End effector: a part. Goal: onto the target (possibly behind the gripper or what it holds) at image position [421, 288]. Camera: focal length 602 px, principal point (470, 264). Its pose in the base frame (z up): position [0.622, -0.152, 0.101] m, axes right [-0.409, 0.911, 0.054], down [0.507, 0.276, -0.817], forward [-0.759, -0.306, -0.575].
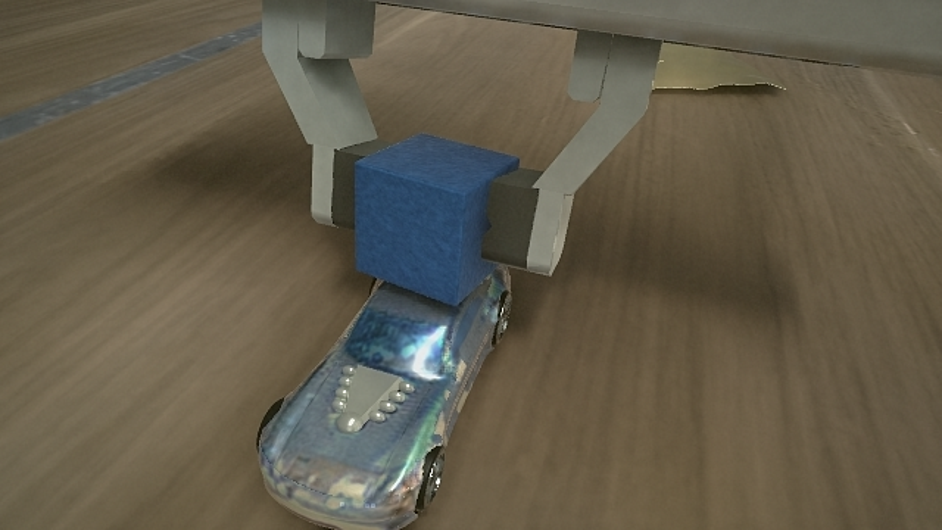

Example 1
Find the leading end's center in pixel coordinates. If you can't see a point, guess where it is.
(434, 264)
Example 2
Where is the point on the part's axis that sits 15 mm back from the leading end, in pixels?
(437, 203)
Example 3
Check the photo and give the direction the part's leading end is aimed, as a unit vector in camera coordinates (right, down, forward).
[-0.08, 0.87, 0.49]
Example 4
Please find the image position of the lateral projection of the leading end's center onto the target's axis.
(421, 281)
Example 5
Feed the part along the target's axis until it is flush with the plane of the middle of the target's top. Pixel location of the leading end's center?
(433, 272)
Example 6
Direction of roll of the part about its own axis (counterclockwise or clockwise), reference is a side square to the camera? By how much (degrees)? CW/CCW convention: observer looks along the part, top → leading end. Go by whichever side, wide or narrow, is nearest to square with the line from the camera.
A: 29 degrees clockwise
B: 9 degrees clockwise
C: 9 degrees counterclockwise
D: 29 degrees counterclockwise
A
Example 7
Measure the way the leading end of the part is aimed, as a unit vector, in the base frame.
[0.10, 0.01, -0.99]
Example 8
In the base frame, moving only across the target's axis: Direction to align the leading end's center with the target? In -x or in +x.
+x
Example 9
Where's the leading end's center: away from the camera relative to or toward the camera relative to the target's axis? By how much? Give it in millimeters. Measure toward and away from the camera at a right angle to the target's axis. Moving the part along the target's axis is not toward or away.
6 mm away
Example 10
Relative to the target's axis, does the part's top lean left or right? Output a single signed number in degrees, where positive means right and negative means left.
+2
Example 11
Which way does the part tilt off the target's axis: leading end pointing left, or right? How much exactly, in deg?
2 degrees left
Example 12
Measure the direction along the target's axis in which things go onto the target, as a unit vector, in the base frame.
[0.00, 0.00, -1.00]
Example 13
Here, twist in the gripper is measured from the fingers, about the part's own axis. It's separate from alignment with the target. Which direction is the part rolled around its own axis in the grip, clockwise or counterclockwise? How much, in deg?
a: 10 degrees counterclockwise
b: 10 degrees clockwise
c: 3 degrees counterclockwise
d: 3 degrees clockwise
b
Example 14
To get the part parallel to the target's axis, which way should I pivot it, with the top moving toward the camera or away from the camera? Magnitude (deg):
5 degrees toward
